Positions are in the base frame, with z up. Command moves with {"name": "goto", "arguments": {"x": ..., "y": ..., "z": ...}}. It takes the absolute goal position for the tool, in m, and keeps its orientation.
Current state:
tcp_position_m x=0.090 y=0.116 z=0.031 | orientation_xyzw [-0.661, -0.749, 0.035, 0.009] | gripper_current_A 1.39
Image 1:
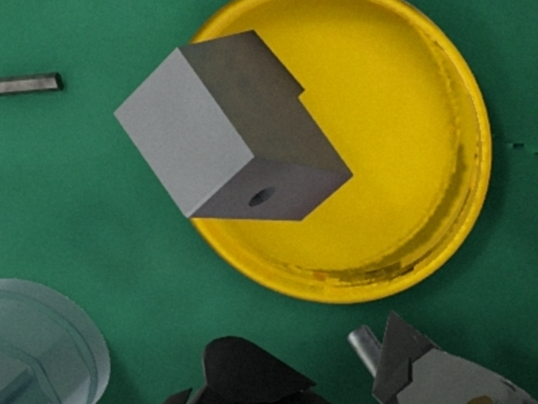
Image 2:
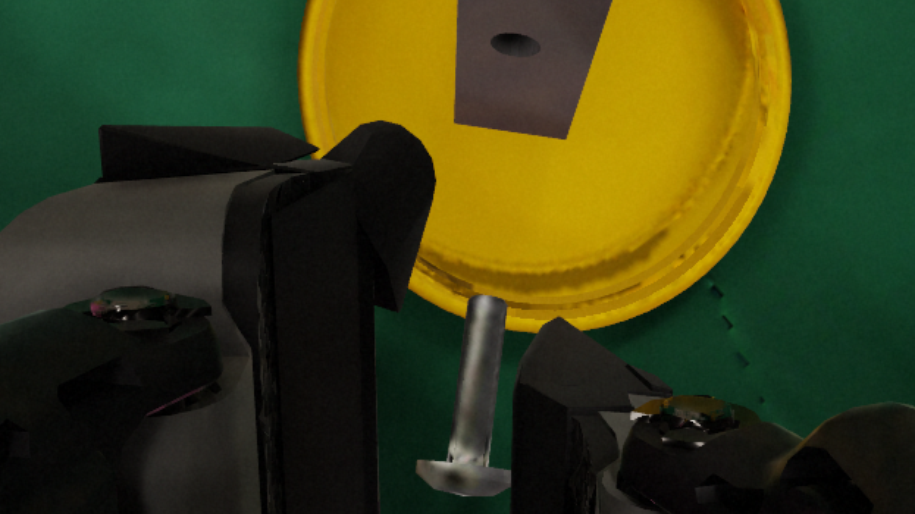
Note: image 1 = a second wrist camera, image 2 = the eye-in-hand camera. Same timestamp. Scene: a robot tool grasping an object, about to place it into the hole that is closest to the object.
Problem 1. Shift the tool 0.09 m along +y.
{"name": "goto", "arguments": {"x": 0.090, "y": 0.206, "z": 0.031}}
